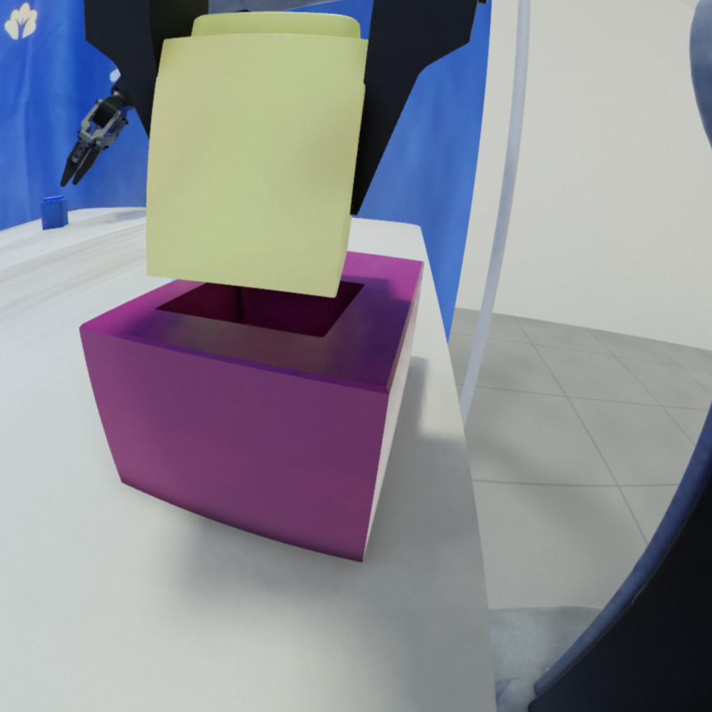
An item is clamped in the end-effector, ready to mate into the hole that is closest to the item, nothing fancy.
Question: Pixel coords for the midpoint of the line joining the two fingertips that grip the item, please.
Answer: [269, 198]
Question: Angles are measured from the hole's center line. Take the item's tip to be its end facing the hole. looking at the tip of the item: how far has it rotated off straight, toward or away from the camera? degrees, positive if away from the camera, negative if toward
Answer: +1.7°
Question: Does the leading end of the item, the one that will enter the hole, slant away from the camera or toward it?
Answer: away
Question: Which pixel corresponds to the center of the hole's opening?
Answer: [269, 294]
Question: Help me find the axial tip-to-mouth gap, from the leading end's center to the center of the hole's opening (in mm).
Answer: 7 mm
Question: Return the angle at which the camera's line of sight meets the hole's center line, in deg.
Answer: 72.3°
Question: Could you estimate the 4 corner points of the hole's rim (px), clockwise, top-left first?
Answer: [153, 309], [237, 268], [365, 284], [323, 337]
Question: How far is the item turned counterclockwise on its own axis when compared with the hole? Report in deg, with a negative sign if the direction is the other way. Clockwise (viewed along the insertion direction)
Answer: 10.9
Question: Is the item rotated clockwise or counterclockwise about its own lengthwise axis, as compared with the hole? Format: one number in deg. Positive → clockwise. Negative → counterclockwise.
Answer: -10.9
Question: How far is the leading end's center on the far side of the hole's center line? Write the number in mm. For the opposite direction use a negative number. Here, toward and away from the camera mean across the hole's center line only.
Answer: -2
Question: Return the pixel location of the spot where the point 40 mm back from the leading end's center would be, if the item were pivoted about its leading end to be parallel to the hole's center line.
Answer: [273, 52]
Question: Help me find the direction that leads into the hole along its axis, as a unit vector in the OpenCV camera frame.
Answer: [-0.09, 0.91, 0.41]
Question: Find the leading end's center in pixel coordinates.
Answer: [260, 261]
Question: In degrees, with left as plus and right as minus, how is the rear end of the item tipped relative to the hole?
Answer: -2.6°
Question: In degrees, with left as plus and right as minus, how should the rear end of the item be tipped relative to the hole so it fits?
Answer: +2.6°
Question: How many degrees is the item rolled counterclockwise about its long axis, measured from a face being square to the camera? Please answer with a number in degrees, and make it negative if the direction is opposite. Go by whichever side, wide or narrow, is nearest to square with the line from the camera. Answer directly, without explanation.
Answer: -14.1
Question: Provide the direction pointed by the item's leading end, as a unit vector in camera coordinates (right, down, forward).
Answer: [-0.14, 0.90, 0.42]
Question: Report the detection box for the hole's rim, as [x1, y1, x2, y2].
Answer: [153, 268, 365, 337]
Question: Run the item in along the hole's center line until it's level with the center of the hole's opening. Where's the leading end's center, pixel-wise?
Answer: [259, 296]
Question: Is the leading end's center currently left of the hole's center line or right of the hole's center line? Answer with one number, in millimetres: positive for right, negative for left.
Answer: -2
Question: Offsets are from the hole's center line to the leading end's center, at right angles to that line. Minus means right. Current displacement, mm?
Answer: 2 mm
